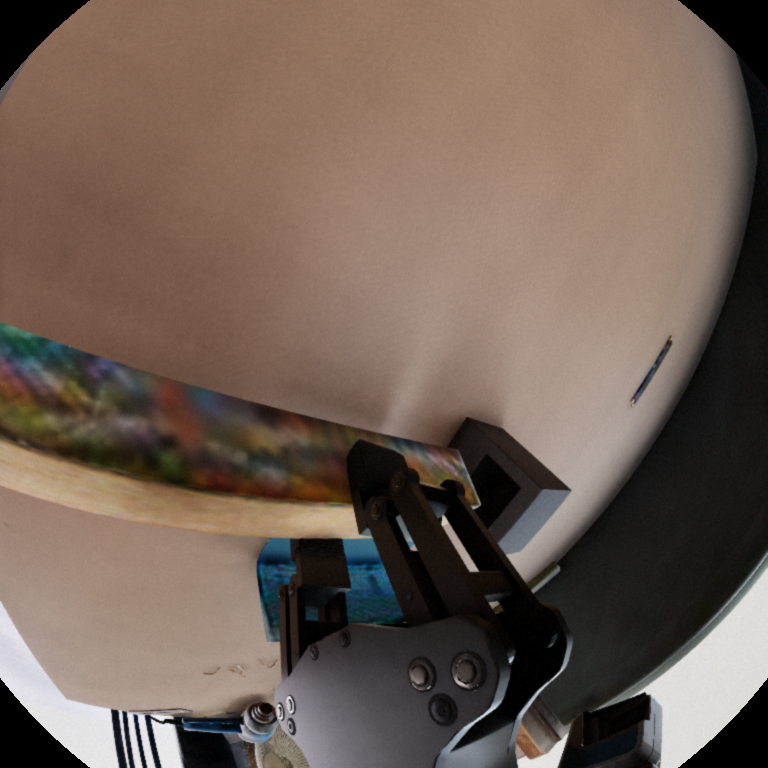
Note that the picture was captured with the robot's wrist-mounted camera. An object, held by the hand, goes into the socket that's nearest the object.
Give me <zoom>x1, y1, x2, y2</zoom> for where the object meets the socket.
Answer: <zoom>90, 240, 530, 680</zoom>
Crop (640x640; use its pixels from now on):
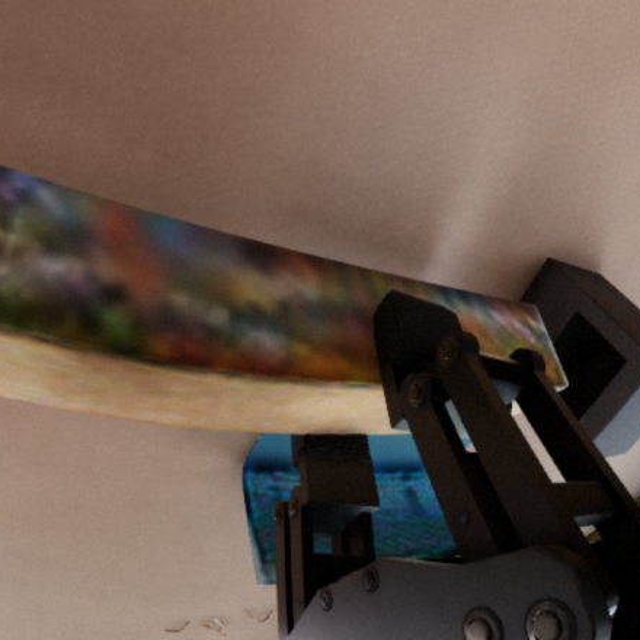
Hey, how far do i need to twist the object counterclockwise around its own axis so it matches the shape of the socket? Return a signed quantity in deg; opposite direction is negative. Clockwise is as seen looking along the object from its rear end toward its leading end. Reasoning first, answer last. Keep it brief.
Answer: Across its leading end, its midline runs from (498, 329) to (527, 409)
Matched to the socket, that would run from (488, 339) to (539, 399)
So it's rolled about 21° clockwise
So: 21
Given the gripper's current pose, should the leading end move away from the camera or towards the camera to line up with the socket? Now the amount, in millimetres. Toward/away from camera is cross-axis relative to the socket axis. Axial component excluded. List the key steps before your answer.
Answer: Leading end at (512, 368), socket at (574, 370)
Gap along the axis ≈ 32.4 mm
Pushed straight in, it lands at (572, 372)
Its miss has a component of 1.7 px away from the camera
Scale that way ≈ 2.22 px/mm
Offset = 1.7 / 2.22 = 0.8 mm
So: Towards, 0.8 mm
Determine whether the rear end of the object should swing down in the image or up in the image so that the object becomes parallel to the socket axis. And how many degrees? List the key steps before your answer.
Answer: Leading end at (512, 368)
50 mm back along its center line: (386, 360)
If it were straight, that would be at (377, 354)
The difference has a component of 4.3 px down in the image
At about 3.97 px/mm, that's 4.3 / 3.97 = 1.1 mm
Its rear end leans asin(1.1 / 50) = 1° that way, so its leading end points up in the image
So: Up, 1°
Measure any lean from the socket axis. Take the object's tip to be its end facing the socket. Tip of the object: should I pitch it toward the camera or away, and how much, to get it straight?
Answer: Toward, 5°
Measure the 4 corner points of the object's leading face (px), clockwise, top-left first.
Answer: (464, 352), (535, 303), (569, 385), (490, 429)
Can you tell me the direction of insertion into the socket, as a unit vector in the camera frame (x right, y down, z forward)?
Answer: [0.79, 0.27, 0.55]
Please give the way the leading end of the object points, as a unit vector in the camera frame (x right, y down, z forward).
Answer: [0.74, 0.26, 0.62]
